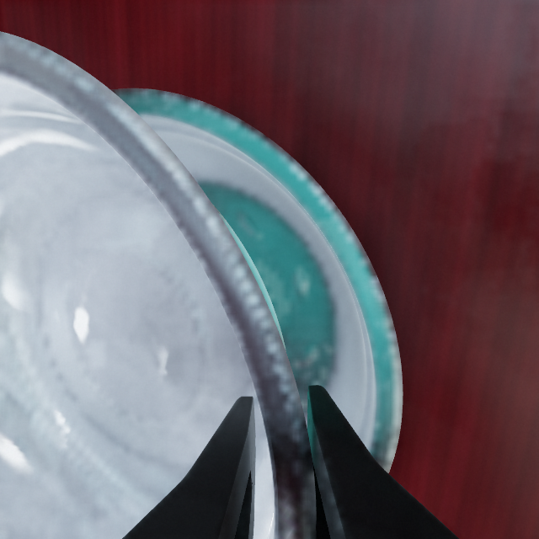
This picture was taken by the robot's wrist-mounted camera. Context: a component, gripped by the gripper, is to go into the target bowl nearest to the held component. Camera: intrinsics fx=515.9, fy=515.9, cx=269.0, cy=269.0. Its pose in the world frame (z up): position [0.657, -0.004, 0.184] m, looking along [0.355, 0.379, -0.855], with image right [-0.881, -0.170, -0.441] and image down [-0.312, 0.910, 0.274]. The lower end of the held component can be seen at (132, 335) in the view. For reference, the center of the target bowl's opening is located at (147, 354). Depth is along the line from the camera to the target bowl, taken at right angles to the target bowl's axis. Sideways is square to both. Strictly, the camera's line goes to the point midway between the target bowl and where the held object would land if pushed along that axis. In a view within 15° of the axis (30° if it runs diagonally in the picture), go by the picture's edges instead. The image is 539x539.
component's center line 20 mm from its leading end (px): (85, 358)
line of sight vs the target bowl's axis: 47.3°
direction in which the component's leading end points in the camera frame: [0.49, -0.25, 0.83]
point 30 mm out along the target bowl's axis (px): (87, 393)
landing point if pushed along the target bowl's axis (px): (157, 320)

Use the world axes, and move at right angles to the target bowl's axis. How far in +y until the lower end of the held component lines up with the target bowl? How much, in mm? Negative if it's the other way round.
15.7

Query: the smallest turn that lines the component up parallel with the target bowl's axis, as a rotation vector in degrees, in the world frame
[0, -4, 0]

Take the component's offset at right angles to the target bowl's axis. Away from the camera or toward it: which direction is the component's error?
Toward the camera.

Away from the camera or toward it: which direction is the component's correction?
Away from the camera.

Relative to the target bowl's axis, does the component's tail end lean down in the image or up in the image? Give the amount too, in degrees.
2.7° up

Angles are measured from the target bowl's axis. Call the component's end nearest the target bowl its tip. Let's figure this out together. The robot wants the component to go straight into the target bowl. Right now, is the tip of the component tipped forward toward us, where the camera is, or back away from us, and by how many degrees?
Forward toward us, 2.3 degrees.

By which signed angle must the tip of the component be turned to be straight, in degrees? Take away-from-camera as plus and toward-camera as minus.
+2.3°

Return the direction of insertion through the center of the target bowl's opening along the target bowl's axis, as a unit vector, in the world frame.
[0.00, 0.00, -1.00]
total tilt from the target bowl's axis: 3.6°
